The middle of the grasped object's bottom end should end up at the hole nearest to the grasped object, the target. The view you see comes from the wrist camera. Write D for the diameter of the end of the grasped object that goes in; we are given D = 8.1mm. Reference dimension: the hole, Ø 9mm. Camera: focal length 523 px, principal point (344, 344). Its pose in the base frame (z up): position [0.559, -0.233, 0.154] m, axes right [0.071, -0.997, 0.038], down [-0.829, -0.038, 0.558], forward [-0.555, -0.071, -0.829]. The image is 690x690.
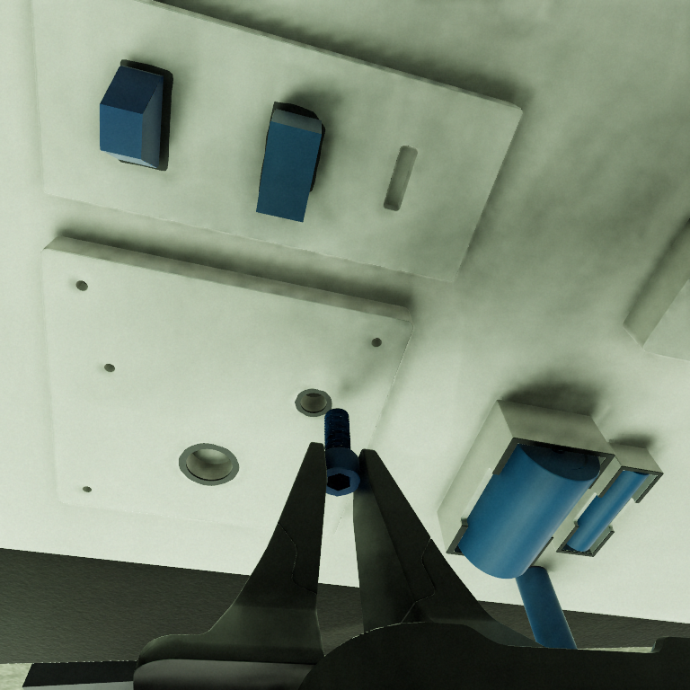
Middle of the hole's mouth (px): (313, 403)
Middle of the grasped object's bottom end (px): (336, 416)
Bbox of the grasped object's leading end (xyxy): [324, 406, 349, 425]
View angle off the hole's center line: 40°
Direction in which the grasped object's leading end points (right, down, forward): [-0.04, -0.57, 0.82]
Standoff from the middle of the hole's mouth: 8.1 mm
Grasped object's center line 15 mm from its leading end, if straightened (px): (337, 448)
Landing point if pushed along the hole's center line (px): (336, 400)
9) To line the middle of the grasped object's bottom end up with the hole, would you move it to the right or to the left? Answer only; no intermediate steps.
Left
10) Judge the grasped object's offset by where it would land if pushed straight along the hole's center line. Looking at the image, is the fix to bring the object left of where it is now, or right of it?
The fix is to bring it left.
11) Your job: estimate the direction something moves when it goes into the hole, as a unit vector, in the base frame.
[0.00, 0.00, -1.00]
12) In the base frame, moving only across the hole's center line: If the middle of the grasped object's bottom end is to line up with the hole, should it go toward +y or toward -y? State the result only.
+y
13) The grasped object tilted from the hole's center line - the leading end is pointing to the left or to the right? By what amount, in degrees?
0°
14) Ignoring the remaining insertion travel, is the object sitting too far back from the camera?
No.
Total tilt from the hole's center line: 1°
